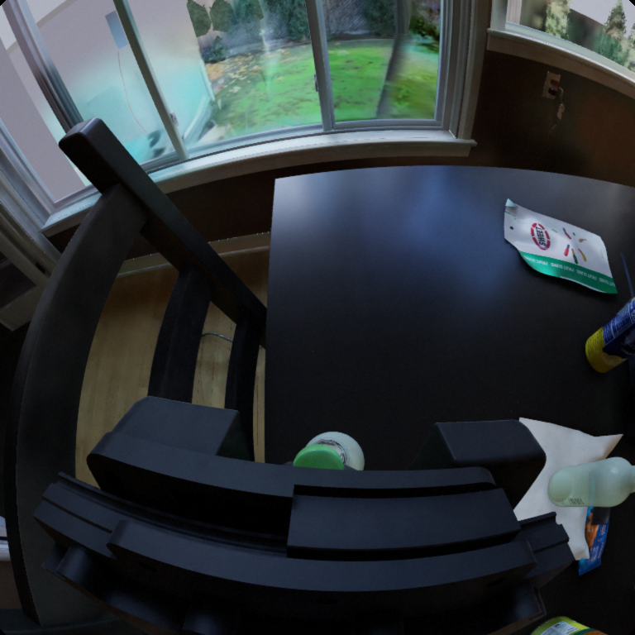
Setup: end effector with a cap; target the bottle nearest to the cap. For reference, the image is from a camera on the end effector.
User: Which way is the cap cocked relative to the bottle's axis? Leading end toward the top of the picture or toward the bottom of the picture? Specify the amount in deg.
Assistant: Unclear from this view: somewhere between 35° up and 10° down. I'd look again from closer, or from another side.
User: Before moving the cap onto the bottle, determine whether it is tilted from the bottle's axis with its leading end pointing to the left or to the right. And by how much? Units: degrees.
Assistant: Unclear from this view: probably between 30° left and 15° right. A closer look or another angle would help.
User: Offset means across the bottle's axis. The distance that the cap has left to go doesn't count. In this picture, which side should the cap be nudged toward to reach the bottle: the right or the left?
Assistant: It should be nudged toward the right.
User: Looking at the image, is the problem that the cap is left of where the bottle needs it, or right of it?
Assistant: It's left of it.
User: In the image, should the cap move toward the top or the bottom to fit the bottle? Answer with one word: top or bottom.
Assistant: top
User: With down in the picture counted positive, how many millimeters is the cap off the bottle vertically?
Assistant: 6.4 mm
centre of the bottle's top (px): (324, 456)
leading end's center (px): (317, 467)
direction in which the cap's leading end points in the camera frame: [-0.01, 0.29, 0.96]
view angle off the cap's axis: 12°
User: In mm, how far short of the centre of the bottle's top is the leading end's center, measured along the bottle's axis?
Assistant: Can't tell exactly from nearly end-on: roughly 0 to 17 mm. A side view would settle it.
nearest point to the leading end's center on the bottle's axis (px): (323, 455)
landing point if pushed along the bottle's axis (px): (319, 468)
